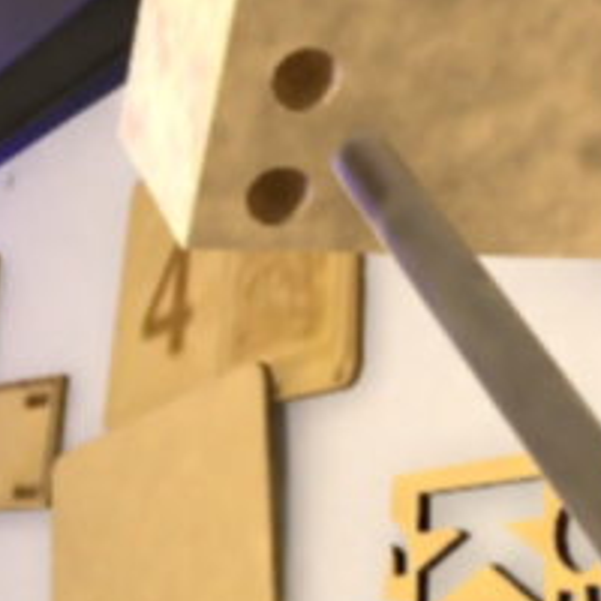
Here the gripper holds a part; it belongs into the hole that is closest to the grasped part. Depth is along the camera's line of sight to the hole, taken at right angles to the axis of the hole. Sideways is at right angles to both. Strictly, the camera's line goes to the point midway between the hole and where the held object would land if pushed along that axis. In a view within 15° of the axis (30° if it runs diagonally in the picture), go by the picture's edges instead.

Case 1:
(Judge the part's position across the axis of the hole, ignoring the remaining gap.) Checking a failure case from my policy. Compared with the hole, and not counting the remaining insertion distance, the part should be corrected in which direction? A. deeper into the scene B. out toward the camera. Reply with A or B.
B
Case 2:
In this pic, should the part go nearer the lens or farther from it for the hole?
Nearer
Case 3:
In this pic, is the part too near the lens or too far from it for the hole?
Too far
